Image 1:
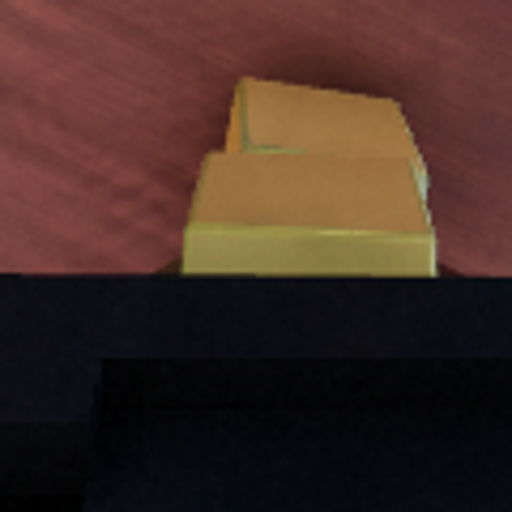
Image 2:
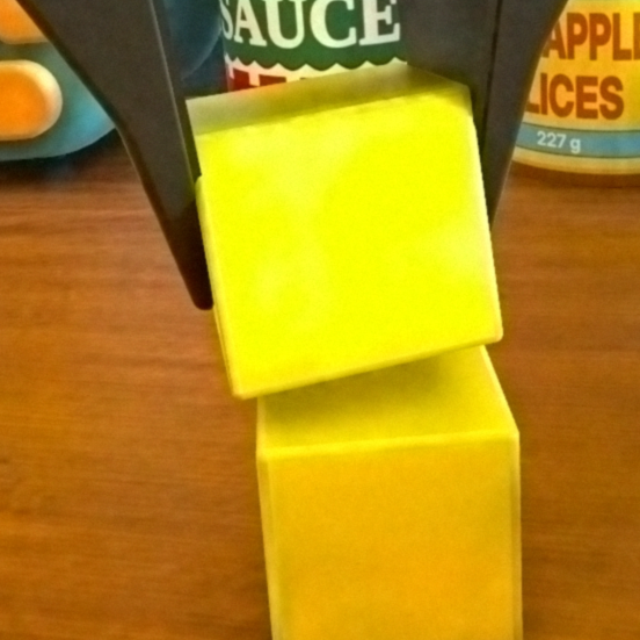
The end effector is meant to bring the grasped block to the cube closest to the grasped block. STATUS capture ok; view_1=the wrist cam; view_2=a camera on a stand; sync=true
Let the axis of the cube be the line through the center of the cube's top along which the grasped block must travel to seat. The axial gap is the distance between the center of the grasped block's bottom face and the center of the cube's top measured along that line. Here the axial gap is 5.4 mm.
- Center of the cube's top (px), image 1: [319, 261]
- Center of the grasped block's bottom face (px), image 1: [304, 262]
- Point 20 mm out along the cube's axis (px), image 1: [334, 342]
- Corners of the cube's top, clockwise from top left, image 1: [239, 143], [431, 171], [399, 380], [203, 353]
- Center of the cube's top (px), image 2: [377, 378]
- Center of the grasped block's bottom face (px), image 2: [348, 331]
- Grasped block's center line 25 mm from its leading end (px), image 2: [315, 128]
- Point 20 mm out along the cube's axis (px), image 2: [368, 221]
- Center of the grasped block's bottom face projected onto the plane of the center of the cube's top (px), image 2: [350, 371]
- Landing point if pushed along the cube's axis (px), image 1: [301, 242]
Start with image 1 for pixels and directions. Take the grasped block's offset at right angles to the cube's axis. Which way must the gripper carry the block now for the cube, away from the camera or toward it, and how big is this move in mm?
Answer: Away from the camera, 3.1 mm.
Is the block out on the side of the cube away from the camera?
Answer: No
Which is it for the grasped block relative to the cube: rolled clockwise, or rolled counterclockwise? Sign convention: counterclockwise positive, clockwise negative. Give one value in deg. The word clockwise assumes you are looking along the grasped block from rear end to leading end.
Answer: 8
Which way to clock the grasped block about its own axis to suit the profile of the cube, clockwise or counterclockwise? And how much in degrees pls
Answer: Clockwise, 8°
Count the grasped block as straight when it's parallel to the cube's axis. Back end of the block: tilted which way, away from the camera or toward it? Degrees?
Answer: Toward the camera, 7°
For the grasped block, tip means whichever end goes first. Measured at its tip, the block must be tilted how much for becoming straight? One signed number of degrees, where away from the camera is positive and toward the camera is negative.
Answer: -7°
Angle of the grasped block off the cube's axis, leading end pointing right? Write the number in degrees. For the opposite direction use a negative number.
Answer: 3
